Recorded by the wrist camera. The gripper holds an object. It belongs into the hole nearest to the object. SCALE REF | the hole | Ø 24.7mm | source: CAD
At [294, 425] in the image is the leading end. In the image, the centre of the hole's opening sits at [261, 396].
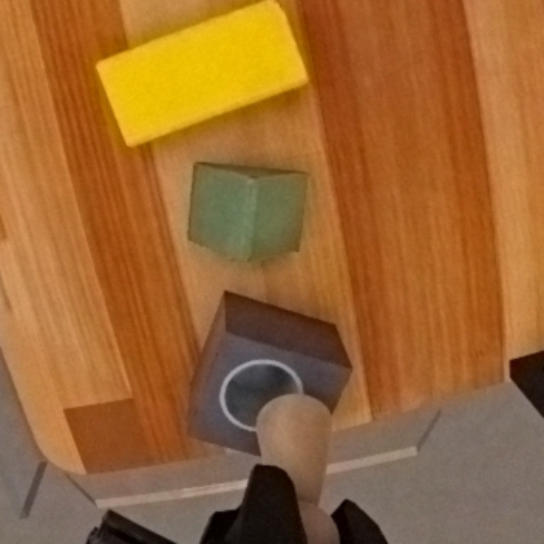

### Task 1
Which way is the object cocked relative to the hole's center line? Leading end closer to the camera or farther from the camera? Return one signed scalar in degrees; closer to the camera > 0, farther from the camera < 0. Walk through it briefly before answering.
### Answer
If it were straight, the object would be seen about 33° from end-on
It's seen about 36° from end-on
Its back end leans 36 - 33 = 3° farther from the camera, so its leading end points closer to the camera
=> 3

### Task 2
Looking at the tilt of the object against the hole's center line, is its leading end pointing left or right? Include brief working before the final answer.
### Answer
Leading end at [294, 425]
30 mm back along its center line: [296, 488]
If it were straight, that would be at [305, 482]
The difference has a component of 9.5 px left
At about 3.71 px/mm, that's 9.5 / 3.71 = 2.6 mm
Its back end leans asin(2.6 / 30) = 5° that way, so its leading end points right
=> right

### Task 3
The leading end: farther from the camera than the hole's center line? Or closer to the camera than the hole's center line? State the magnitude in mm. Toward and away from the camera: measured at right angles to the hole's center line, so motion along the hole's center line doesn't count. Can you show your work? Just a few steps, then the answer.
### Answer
Leading end at [294, 425], hole at [261, 396]
Gap along the axis ≈ 18.2 mm
Pushed straight in, it lands at [288, 396]
Its miss has a component of 4.2 px farther from the camera
Scale that way ≈ 2.58 px/mm
Offset = 4.2 / 2.58 = 1.6 mm
=> farther, 1.6 mm
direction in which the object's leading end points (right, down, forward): [0.04, -0.30, 0.95]
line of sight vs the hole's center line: 30 degrees
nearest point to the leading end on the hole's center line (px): [265, 425]
